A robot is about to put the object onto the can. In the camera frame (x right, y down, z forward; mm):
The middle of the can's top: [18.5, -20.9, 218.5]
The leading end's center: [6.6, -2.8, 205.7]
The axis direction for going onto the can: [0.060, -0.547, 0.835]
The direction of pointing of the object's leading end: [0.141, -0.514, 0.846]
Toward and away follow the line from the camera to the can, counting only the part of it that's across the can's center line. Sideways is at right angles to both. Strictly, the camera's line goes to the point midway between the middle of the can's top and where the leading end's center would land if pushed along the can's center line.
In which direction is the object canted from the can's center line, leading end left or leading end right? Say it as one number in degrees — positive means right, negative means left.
4.7
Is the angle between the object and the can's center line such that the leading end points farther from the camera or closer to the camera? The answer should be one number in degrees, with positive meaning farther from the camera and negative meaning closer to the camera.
2.0
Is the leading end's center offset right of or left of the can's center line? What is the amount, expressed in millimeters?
11 mm left
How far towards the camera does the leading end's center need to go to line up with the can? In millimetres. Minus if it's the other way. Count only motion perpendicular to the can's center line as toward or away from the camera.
8
